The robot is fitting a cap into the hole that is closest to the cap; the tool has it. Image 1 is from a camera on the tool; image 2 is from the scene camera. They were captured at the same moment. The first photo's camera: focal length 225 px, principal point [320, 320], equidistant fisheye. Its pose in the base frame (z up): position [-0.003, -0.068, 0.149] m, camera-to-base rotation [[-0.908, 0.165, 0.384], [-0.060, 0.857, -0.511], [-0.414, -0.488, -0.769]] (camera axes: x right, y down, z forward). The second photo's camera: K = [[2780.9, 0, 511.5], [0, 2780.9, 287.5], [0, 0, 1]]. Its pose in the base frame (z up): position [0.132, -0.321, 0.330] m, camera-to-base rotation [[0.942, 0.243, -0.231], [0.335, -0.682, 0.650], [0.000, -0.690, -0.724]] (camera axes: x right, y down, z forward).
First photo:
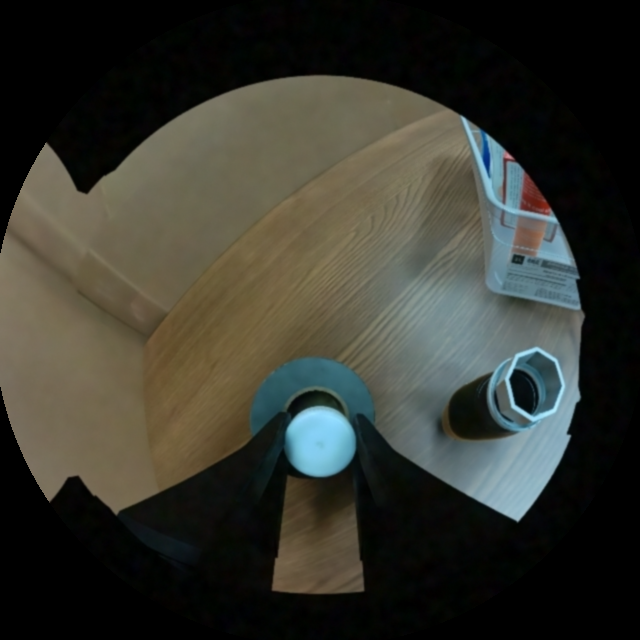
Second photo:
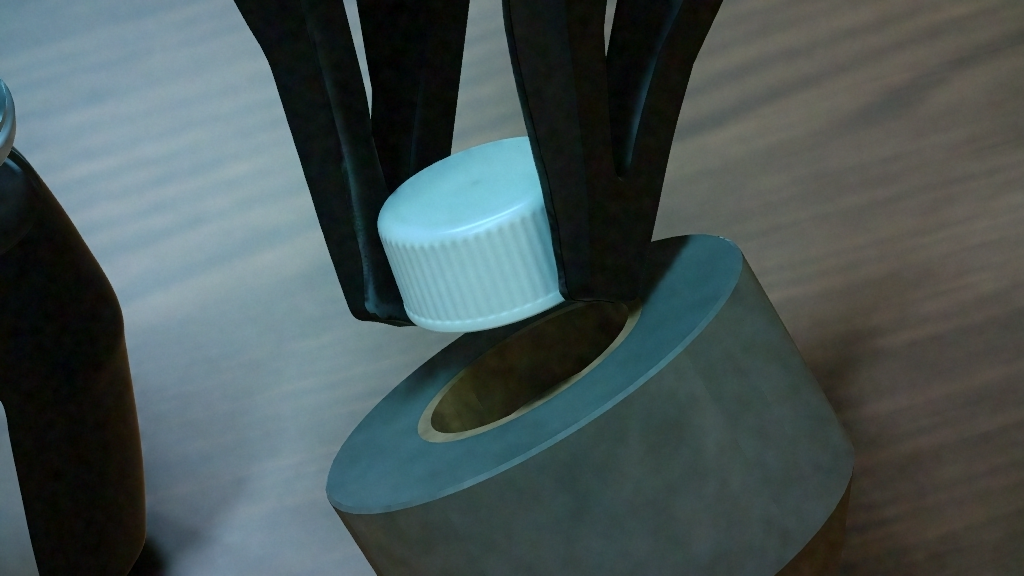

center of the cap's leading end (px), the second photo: [510, 277]
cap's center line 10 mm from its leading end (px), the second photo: [487, 214]
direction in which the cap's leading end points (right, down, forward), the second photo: [0.31, 0.86, 0.40]
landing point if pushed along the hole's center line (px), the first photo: [315, 433]
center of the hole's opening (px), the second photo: [529, 366]
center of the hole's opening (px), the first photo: [316, 420]
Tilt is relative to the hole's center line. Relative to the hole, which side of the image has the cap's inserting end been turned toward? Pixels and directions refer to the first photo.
Right
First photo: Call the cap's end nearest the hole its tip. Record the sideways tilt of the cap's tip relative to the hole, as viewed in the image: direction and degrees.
Right, 13.6°
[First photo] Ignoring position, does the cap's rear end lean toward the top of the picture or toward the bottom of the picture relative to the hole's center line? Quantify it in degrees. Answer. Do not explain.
1.4° up
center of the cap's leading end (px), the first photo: [320, 437]
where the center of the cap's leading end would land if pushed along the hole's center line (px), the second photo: [549, 341]
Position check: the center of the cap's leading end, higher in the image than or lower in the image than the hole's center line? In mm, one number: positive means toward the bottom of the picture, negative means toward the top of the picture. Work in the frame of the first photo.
6.7
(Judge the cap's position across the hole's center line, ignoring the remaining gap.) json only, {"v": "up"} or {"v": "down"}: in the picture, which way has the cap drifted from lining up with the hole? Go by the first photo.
{"v": "down"}
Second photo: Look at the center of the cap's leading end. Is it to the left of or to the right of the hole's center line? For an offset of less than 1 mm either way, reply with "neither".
right
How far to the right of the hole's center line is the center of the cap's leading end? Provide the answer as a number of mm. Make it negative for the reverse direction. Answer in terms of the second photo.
4.2
